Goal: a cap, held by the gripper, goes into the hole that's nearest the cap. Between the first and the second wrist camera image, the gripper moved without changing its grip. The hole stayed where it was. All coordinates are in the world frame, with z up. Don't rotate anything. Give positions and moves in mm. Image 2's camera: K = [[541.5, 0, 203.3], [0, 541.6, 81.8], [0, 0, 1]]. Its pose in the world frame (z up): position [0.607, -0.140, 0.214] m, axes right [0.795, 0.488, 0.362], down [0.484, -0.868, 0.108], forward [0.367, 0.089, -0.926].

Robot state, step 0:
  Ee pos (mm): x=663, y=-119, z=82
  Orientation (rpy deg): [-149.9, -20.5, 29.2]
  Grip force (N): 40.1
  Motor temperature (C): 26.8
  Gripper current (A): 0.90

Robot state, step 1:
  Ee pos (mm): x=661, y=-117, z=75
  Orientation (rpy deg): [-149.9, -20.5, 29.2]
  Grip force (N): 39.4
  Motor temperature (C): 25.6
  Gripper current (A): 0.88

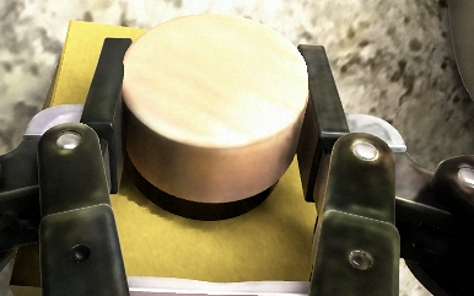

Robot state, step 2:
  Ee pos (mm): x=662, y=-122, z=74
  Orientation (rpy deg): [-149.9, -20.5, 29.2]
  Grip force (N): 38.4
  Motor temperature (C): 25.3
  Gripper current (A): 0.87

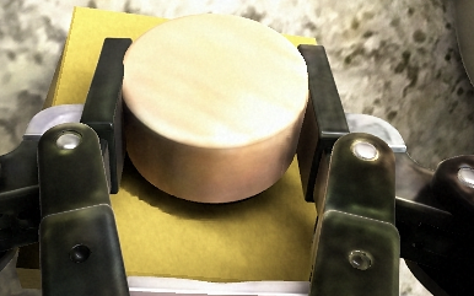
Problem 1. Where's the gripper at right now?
x=662, y=-122, z=74
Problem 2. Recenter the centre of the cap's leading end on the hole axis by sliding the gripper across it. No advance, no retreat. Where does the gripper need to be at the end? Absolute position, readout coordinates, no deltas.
x=662, y=-117, z=70
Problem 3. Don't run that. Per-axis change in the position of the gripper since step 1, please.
x=1, y=-5, z=-1
